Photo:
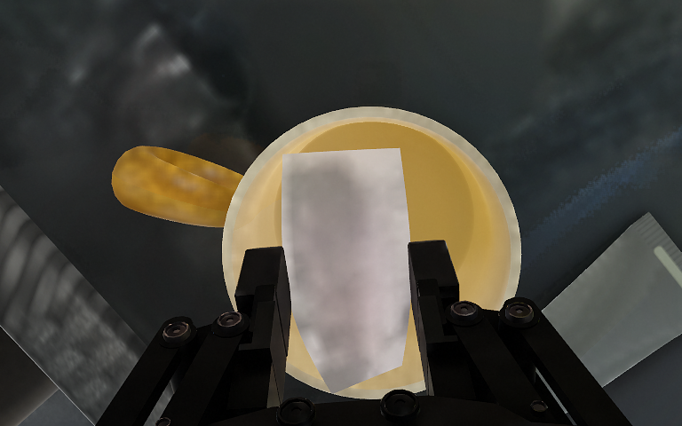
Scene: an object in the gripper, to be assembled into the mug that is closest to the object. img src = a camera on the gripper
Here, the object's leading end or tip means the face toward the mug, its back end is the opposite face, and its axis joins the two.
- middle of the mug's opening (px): (369, 258)
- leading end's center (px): (347, 286)
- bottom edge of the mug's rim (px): (368, 392)
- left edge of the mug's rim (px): (229, 256)
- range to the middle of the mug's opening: 20.9 cm
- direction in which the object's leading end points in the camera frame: [0.02, 0.10, 0.99]
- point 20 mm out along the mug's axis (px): (367, 274)
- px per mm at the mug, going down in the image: 3.2
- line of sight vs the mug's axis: 13.3°

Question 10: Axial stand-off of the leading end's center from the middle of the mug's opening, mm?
Hard to tell from nearly end-on: probably 41 to 63 mm. A look from the side would help.
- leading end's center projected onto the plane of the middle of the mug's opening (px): (356, 243)

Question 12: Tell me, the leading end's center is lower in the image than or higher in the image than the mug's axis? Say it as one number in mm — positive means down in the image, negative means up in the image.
-4.8

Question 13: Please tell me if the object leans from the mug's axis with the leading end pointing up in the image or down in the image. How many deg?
15.4° down

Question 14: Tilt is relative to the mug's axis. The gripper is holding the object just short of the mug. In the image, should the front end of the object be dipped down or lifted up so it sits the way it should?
up

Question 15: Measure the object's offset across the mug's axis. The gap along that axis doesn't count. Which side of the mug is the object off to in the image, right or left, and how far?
Left, 4.1 mm

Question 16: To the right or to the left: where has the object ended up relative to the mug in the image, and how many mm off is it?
To the left, 4.1 mm
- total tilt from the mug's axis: 15.6°
